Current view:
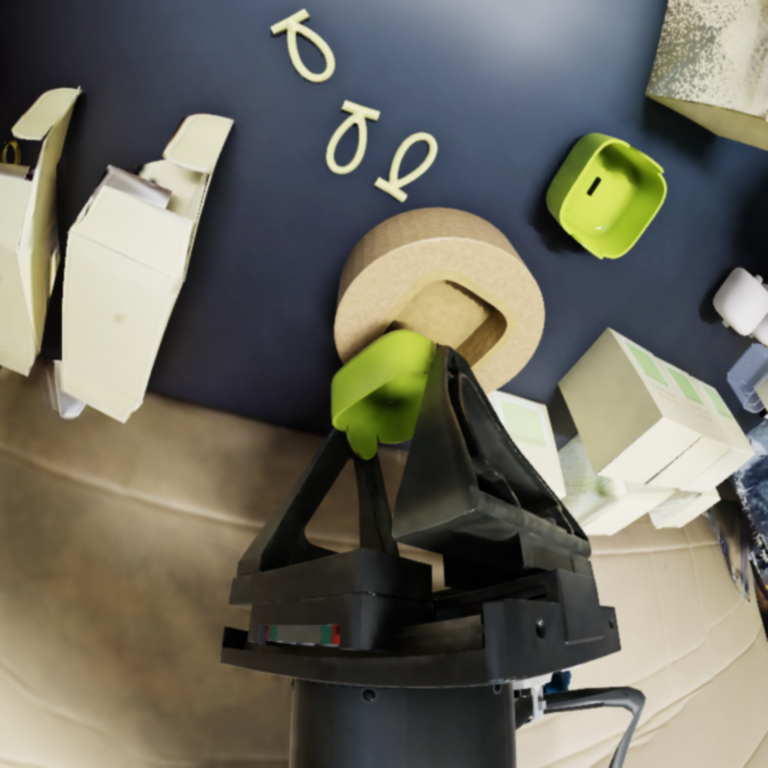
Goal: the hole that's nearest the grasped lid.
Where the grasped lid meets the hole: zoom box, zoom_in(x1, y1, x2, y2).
zoom_in(250, 150, 600, 500)
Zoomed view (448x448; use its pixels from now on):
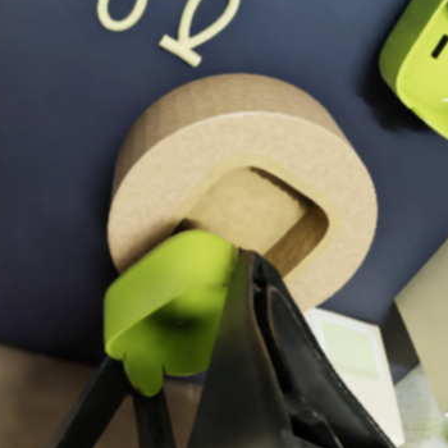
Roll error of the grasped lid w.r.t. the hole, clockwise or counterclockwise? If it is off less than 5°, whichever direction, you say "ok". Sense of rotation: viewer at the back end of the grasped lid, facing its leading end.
clockwise
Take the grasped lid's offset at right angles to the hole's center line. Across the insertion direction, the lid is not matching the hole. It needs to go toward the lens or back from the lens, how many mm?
Toward the lens, 1.8 mm.
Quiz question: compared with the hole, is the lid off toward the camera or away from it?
Away from it
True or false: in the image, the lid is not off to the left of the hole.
False
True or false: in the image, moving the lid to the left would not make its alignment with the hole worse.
False
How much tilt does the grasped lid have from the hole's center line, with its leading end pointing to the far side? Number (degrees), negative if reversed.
-12
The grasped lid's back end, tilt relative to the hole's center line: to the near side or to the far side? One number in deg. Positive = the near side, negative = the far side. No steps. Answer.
-12
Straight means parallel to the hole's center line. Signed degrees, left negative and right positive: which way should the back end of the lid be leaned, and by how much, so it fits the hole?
-5°
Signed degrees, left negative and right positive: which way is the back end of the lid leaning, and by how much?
+5°
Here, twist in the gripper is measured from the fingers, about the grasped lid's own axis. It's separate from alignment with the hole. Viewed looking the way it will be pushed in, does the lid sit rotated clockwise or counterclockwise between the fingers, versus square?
clockwise
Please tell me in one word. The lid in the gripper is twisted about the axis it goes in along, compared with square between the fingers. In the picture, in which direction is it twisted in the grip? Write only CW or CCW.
CW
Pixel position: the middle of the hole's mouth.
x=246, y=239
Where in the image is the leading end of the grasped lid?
x=183, y=276
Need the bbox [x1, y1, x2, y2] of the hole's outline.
[164, 165, 327, 299]
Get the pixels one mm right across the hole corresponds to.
3.1
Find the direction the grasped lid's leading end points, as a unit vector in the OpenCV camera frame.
[-0.15, -0.82, 0.55]
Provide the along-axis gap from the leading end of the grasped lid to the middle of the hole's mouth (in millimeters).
11.4
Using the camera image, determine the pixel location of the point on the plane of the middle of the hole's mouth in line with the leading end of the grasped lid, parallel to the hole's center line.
x=182, y=253
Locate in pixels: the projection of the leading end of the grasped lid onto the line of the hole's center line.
x=251, y=262
